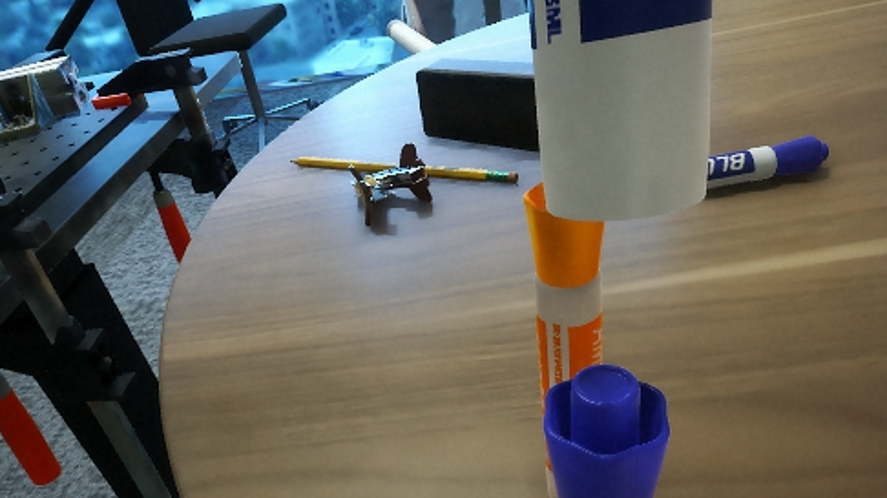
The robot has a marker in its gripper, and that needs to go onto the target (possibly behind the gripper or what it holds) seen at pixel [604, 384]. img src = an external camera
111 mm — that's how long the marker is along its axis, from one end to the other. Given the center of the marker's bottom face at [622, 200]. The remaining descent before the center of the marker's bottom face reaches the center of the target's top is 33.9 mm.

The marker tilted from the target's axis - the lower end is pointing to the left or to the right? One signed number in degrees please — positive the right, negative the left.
3
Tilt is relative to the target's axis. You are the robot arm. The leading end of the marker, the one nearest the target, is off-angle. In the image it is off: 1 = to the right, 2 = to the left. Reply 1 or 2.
1
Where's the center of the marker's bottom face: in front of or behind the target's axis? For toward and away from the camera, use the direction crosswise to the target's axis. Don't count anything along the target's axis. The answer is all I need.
In front
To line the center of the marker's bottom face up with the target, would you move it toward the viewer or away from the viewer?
Away
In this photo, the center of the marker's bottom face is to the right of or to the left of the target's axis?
Right
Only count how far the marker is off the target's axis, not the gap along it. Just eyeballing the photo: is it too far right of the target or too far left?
It's too far right.
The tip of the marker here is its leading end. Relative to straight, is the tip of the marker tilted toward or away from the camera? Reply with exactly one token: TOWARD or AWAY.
TOWARD
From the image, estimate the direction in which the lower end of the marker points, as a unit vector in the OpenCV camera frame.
[0.17, 0.91, 0.37]
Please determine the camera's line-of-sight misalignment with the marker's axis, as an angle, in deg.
76°
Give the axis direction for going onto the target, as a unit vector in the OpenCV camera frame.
[0.20, 0.79, 0.59]
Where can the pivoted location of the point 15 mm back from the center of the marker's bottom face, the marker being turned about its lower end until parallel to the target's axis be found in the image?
[626, 66]
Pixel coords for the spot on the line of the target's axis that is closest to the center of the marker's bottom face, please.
[607, 178]
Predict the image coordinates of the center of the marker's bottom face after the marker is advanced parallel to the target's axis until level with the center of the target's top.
[617, 411]
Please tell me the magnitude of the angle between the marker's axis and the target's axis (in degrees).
14°
